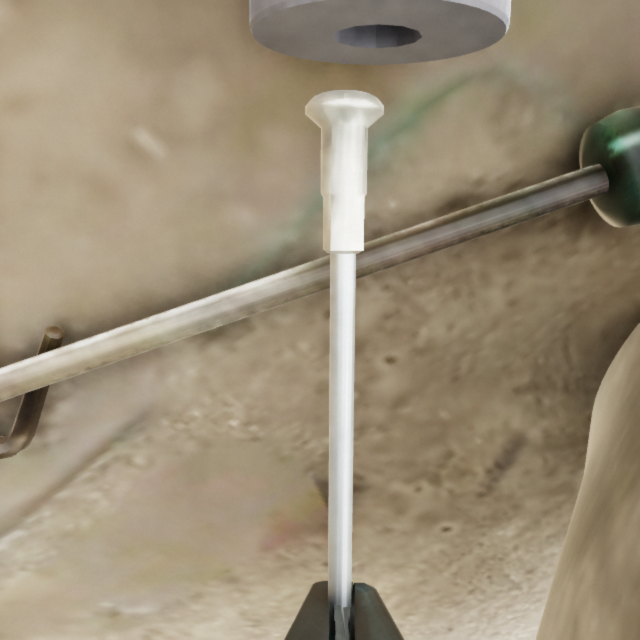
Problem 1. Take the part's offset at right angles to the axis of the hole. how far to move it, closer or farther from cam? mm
farther, 3 mm
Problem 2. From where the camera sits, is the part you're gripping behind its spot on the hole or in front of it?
In front
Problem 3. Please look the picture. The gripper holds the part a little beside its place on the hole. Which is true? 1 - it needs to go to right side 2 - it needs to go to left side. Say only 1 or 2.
1
